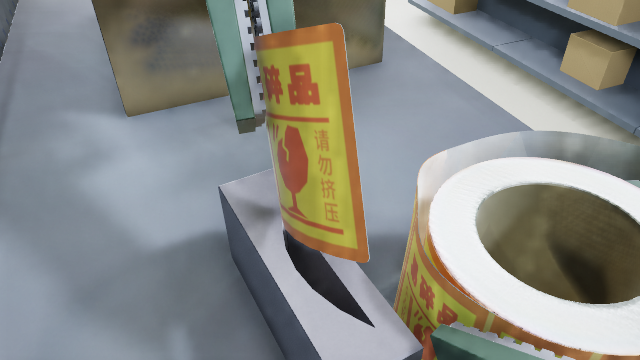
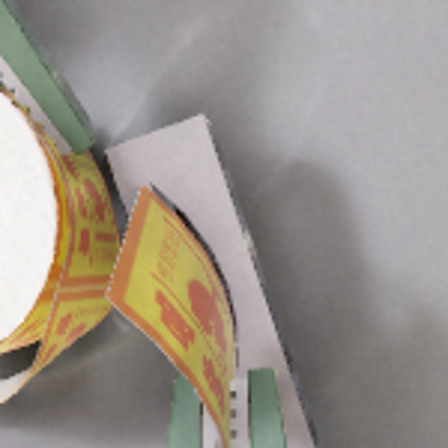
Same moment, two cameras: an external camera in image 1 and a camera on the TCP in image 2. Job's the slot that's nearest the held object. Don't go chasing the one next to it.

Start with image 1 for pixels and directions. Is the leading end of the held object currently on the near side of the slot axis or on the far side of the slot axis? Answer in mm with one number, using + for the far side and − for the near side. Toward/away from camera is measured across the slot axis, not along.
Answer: -0.6
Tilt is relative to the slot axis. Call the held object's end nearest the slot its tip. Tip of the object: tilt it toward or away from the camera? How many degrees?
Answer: Away, 22.3°
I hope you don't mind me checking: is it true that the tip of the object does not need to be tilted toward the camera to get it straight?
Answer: Yes
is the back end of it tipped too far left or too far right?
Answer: left
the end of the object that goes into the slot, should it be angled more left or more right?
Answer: left
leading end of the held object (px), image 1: [307, 234]
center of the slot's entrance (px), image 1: [309, 263]
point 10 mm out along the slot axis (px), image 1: [308, 238]
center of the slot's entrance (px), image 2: [209, 291]
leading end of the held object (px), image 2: [206, 291]
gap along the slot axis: 12.0 mm
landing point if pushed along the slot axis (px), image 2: [211, 289]
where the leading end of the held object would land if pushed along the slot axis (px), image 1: [308, 264]
